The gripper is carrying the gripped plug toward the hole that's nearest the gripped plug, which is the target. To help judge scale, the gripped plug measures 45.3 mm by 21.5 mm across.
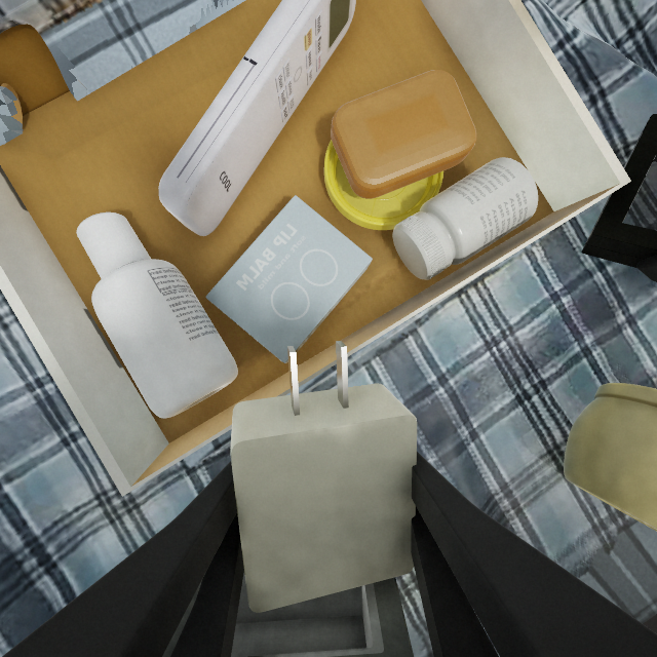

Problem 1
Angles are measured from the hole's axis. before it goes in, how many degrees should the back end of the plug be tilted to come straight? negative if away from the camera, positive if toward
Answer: +3°
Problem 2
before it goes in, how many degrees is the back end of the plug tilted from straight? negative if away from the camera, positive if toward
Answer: -3°
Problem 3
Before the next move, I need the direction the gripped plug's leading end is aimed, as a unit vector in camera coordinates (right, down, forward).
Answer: [0.04, 0.97, 0.23]
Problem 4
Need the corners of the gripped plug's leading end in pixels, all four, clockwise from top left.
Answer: [250, 547], [384, 517], [413, 574], [251, 616]
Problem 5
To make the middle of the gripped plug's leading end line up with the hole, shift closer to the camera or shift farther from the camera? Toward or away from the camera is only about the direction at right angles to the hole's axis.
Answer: closer
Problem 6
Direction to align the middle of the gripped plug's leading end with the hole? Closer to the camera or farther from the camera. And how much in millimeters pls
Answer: 2.1 mm closer
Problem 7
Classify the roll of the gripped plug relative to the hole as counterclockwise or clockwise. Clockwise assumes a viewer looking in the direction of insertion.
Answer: counterclockwise
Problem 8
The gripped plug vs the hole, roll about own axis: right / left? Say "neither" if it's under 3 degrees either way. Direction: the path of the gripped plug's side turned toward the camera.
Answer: right
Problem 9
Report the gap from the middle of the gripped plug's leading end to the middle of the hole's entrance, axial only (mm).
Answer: 13.0
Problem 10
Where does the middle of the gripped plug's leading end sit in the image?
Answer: [327, 560]
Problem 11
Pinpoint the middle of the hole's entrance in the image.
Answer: [287, 607]
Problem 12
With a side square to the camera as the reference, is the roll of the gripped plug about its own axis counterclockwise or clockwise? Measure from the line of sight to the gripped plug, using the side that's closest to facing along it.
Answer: counterclockwise
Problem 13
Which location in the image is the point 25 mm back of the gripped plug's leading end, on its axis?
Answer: [323, 486]
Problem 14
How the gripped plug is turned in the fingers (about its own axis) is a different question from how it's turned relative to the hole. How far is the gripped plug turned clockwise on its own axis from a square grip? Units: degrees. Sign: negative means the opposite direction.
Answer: -12
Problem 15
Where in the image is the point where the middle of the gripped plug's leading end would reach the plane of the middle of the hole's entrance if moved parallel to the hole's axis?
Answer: [329, 593]
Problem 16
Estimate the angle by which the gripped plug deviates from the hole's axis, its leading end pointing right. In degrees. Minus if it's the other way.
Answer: 0
